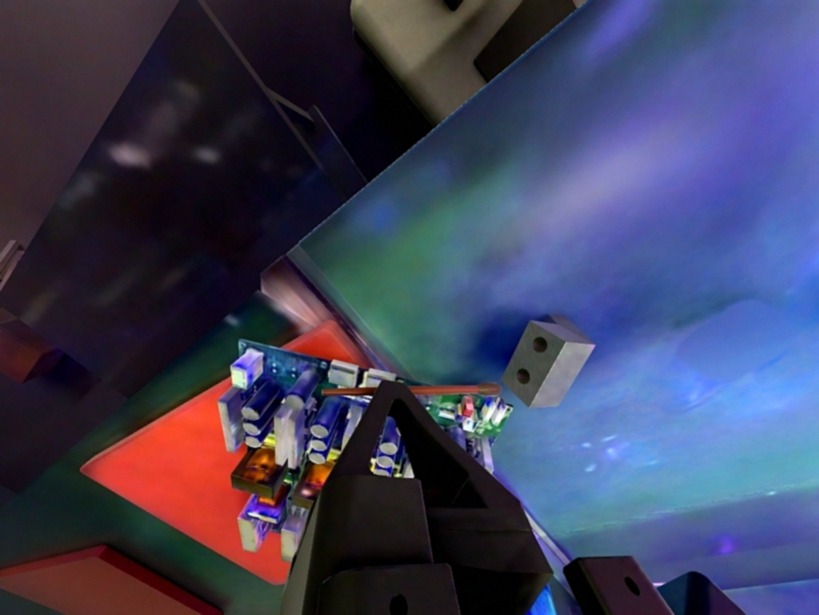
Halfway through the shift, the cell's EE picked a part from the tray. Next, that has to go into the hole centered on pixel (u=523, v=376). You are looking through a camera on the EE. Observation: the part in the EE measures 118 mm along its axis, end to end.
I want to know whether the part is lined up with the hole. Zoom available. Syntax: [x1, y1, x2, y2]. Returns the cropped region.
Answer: [440, 330, 560, 450]
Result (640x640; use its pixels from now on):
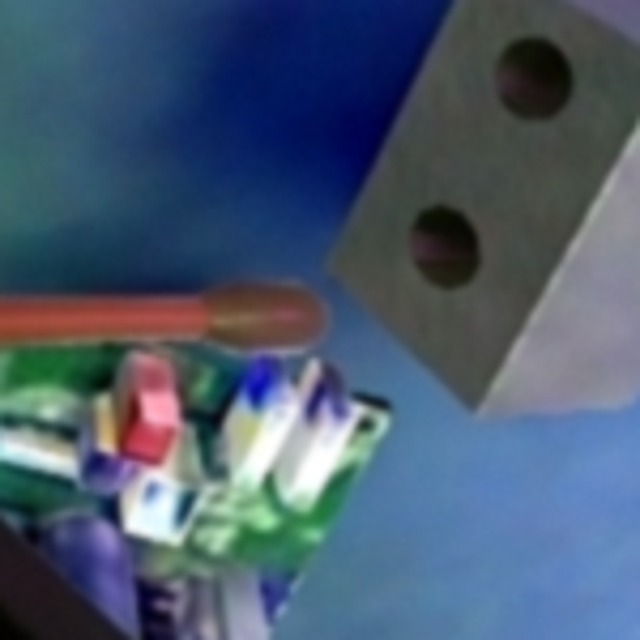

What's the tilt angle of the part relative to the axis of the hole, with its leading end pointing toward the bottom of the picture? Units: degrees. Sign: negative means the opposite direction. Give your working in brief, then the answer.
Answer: Leading end at (315, 316)
30 mm back along its center line: (134, 319)
If it were straight, that would be at (134, 321)
The difference has a component of 2.3 px toward the top of the picture
At about 8.77 px/mm, that's 2.3 / 8.77 = 0.3 mm
Its tail end leans asin(0.3 / 30) = 1° that way, so its leading end points toward the bottom of the picture
=> +1

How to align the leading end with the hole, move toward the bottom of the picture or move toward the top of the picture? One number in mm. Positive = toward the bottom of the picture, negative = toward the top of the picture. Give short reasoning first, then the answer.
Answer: Leading end at (315, 316), hole at (444, 247)
Gap along the axis ≈ 32.4 mm
Pushed straight in, it lands at (482, 311)
Its miss has a component of 65.3 px toward the bottom of the picture
Scale that way ≈ 7.34 px/mm
Offset = 65.3 / 7.34 = 8.9 mm
=> -8.9

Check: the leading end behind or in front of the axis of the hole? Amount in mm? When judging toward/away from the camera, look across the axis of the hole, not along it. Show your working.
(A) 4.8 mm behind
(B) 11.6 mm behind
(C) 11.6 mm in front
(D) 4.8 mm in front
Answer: Leading end at (315, 316), hole at (444, 247)
Gap along the axis ≈ 32.4 mm
Pushed straight in, it lands at (482, 311)
Its miss has a component of 28.9 px toward the viewer
Scale that way ≈ 5.98 px/mm
Offset = 28.9 / 5.98 = 4.8 mm
=> D
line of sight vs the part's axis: 44°
